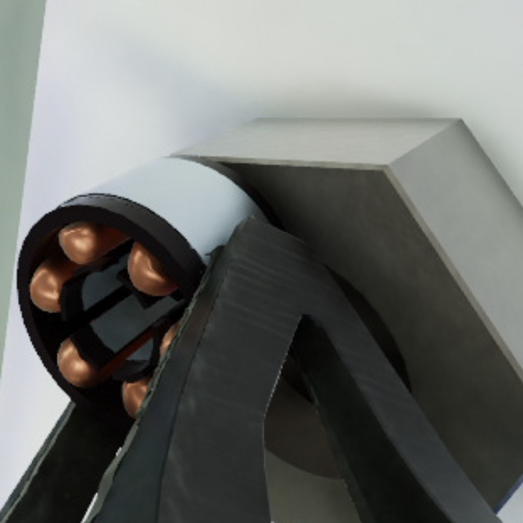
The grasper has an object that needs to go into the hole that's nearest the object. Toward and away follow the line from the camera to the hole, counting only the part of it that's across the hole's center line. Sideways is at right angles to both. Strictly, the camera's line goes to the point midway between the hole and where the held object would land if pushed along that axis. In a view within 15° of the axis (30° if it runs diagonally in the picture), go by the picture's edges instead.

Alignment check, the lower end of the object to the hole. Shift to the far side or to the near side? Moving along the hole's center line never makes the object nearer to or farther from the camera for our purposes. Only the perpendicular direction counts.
Near side
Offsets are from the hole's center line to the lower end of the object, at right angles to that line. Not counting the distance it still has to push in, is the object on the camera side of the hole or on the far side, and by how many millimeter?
On the far side, 1.3 mm.
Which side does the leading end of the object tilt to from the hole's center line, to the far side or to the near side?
Far side
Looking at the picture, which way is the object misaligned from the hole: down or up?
Up
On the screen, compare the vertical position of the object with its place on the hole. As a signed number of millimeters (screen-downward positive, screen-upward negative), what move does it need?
+21.4 mm
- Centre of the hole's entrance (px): [291, 362]
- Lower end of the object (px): [197, 257]
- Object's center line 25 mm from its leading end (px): [102, 327]
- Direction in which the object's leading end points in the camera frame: [0.59, -0.26, 0.76]
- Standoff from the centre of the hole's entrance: 2.1 mm
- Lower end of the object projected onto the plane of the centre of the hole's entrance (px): [205, 252]
